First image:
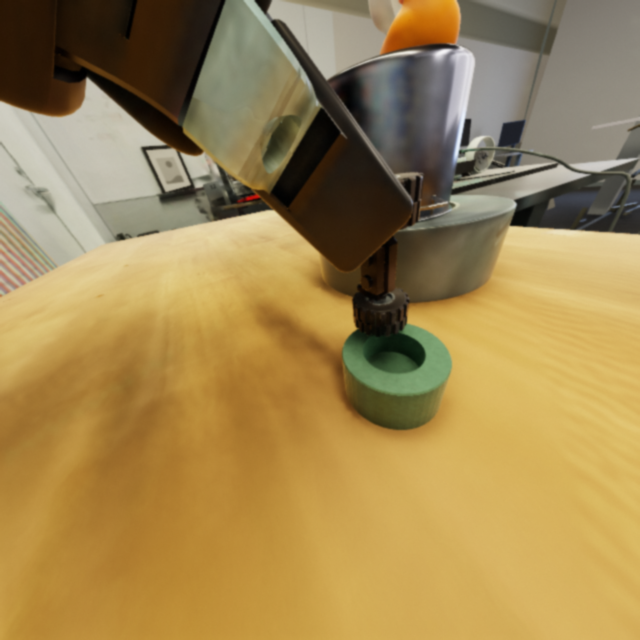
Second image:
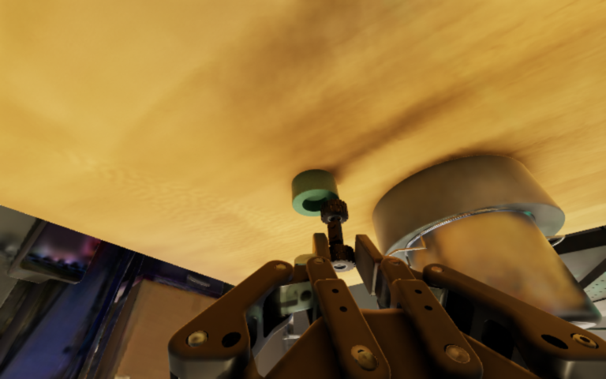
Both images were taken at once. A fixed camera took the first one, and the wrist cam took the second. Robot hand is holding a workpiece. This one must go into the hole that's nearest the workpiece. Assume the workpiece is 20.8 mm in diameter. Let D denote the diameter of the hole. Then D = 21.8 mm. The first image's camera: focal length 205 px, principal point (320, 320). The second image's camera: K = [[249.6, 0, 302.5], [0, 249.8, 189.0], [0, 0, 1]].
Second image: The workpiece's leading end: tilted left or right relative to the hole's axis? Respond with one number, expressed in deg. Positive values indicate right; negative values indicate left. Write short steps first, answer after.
Leading end at (333, 206)
30 mm back along its center line: (337, 241)
If it were straight, that would be at (339, 241)
The difference has a component of 2.0 px left
At about 1.44 px/mm, that's 2.0 / 1.44 = 1.4 mm
Its back end leans asin(1.4 / 30) = 3° that way, so its leading end points right
Answer: 3
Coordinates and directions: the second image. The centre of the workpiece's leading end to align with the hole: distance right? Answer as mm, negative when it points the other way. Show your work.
Leading end at (333, 206), hole at (315, 203)
Gap along the axis ≈ 4.4 mm
Pushed straight in, it lands at (332, 201)
Its miss has a component of 16.9 px right
Scale that way ≈ 1.27 px/mm
Offset = 16.9 / 1.27 = 13.3 mm
Answer: -13.3
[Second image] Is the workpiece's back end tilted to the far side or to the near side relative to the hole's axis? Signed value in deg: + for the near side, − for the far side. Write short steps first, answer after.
If it were straight, the workpiece would be seen about 56° from end-on
It's seen about 54° from end-on
Its back end leans 56 - 54 = 2° to the near side, so its leading end points to the far side
Answer: 2
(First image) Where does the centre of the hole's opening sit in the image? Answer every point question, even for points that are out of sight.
(392, 350)
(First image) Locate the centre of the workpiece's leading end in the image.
(379, 321)
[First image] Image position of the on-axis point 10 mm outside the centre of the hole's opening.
(394, 328)
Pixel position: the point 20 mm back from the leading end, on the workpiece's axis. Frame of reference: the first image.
(380, 276)
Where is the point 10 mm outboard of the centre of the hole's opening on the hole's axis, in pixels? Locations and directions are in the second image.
(317, 214)
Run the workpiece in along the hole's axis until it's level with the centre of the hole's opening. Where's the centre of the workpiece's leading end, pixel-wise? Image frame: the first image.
(379, 329)
